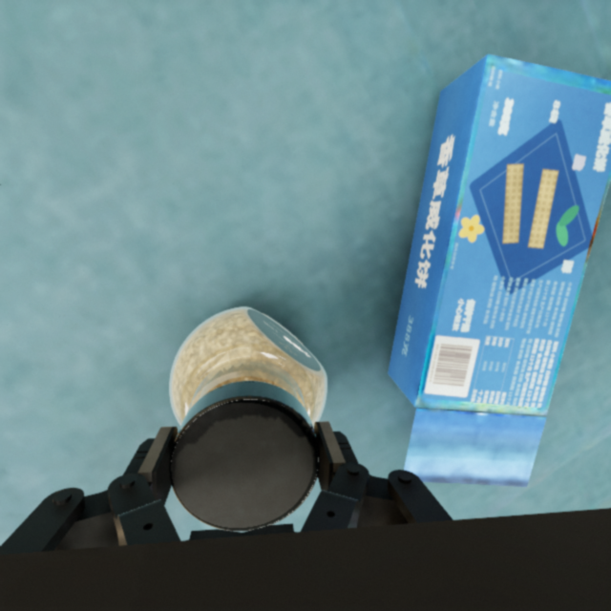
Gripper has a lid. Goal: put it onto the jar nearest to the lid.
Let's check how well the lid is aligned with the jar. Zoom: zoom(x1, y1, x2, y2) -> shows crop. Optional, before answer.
zoom(120, 340, 330, 550)
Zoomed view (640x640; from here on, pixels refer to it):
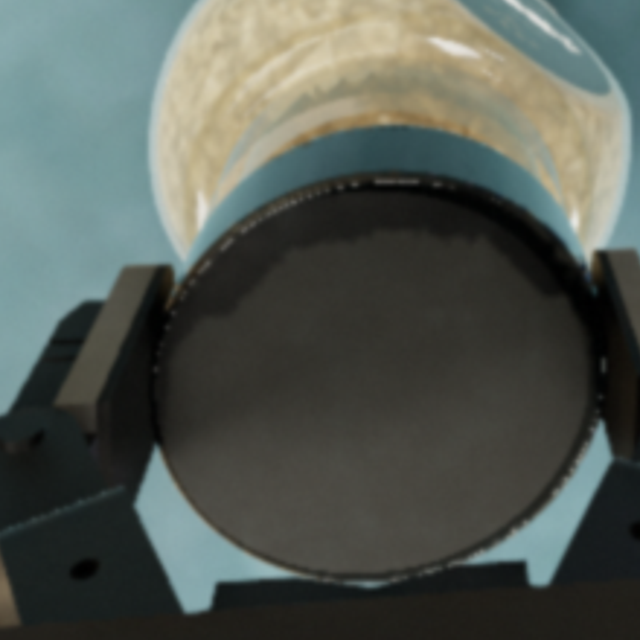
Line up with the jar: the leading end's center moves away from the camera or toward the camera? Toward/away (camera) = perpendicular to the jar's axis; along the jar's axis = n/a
toward
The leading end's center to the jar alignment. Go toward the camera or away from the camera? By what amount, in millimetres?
toward, 6 mm
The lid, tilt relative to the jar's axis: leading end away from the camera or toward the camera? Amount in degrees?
away, 1°
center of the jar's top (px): (388, 269)
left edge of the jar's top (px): (193, 265)
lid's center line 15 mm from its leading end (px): (385, 373)
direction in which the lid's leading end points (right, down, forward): [-0.13, -0.18, 0.97]
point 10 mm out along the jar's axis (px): (385, 303)
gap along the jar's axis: 4 mm
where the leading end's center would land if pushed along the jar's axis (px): (389, 302)
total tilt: 1°
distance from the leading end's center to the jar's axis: 6 mm
